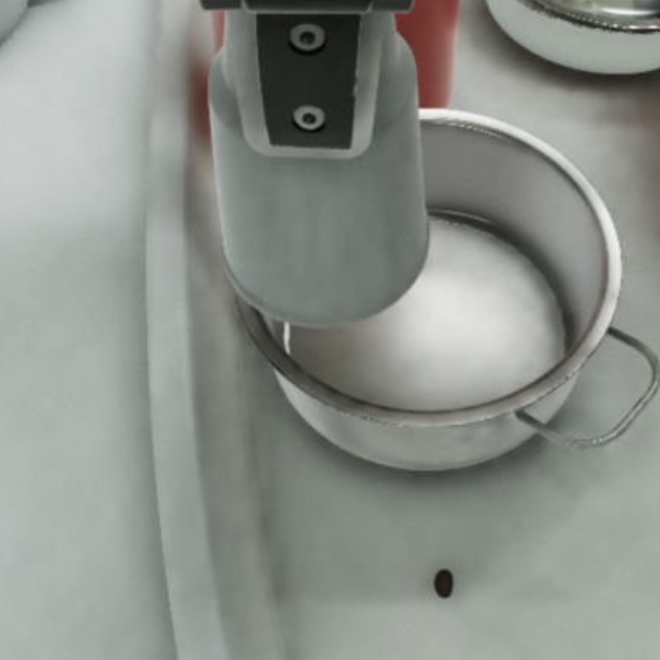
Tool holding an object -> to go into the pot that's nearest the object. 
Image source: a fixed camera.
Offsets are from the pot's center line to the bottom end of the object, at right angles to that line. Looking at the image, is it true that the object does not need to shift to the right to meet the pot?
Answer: No

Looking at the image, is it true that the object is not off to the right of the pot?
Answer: Yes

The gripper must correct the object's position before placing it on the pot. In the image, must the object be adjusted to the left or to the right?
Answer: To the right

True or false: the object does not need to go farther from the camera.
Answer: False

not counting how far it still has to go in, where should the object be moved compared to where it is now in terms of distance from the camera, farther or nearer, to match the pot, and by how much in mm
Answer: farther, 11.4 mm
